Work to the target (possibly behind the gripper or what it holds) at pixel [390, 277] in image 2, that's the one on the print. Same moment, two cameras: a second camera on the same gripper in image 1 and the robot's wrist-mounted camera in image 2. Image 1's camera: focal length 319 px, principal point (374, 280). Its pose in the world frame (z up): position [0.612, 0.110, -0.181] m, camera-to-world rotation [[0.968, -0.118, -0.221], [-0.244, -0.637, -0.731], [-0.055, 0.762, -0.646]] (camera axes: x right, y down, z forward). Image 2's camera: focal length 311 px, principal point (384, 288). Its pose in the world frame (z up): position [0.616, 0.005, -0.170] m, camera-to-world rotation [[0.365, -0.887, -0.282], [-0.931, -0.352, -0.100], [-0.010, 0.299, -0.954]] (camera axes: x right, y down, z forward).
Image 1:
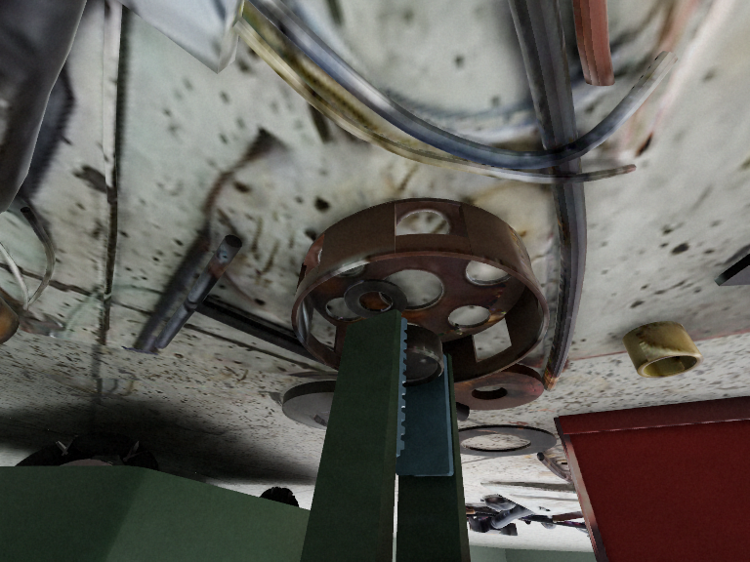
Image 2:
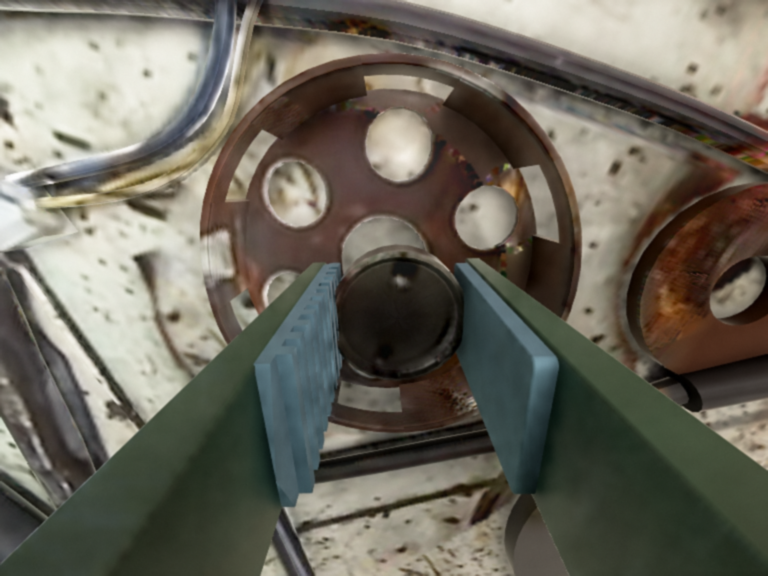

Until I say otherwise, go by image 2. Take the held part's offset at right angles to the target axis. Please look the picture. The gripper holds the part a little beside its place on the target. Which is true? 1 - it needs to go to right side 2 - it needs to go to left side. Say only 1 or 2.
2

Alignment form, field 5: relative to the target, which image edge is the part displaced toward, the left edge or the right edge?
Right edge

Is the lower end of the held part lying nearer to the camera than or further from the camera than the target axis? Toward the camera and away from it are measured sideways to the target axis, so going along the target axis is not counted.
Further

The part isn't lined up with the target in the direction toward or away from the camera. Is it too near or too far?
Too far
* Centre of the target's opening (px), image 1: (415, 337)
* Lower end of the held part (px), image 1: (402, 344)
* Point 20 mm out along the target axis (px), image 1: (416, 384)
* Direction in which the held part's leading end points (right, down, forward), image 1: [0.05, -0.76, 0.65]
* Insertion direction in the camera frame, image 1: [0.06, -0.76, 0.65]
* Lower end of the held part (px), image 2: (396, 304)
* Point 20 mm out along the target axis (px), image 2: (391, 304)
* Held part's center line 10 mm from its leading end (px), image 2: (397, 319)
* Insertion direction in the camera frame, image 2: [0.01, -0.30, 0.95]
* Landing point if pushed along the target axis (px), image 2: (396, 303)
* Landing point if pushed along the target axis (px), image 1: (402, 343)
